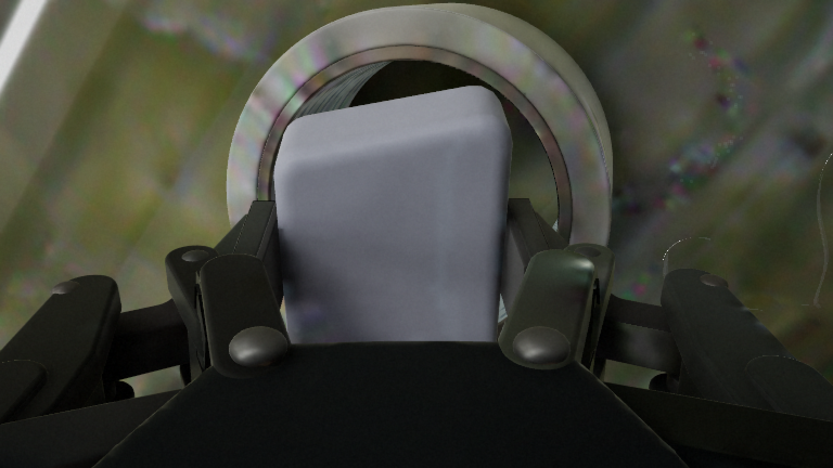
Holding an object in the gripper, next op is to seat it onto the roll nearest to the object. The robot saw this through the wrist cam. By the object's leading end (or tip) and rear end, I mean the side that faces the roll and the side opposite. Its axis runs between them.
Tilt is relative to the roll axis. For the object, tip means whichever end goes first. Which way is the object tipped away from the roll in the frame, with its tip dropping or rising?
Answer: rising

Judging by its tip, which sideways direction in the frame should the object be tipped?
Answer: Right

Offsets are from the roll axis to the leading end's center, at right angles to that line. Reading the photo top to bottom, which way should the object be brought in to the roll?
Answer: Toward the top

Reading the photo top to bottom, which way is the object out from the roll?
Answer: Toward the bottom
